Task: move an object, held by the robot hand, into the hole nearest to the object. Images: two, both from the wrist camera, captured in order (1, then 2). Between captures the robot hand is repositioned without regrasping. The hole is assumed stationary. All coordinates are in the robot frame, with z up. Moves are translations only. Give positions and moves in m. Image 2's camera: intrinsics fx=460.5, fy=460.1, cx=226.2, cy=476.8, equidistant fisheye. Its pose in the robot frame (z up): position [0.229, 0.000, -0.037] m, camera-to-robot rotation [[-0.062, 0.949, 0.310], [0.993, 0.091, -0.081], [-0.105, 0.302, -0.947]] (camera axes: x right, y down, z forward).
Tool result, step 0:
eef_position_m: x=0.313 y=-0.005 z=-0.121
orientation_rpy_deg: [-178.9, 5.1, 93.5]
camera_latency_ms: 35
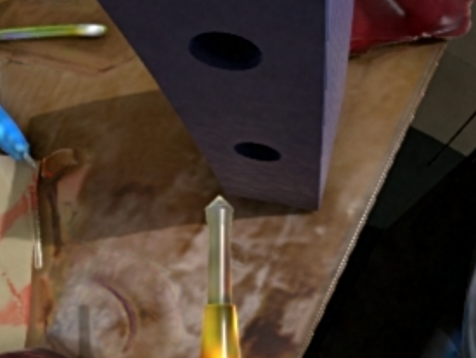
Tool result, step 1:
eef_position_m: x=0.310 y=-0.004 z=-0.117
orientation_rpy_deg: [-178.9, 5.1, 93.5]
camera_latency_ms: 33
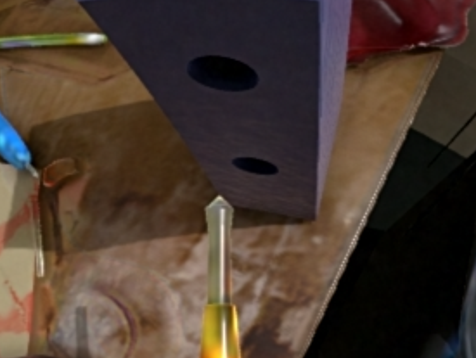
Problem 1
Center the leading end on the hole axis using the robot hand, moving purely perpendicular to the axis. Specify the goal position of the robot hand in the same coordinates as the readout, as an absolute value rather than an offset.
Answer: x=0.309 y=-0.008 z=-0.116
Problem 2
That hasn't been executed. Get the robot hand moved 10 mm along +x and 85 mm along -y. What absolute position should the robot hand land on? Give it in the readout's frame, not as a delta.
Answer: x=0.320 y=-0.089 z=-0.117
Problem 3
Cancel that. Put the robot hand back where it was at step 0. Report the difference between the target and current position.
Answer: x=0.003 y=-0.001 z=-0.004
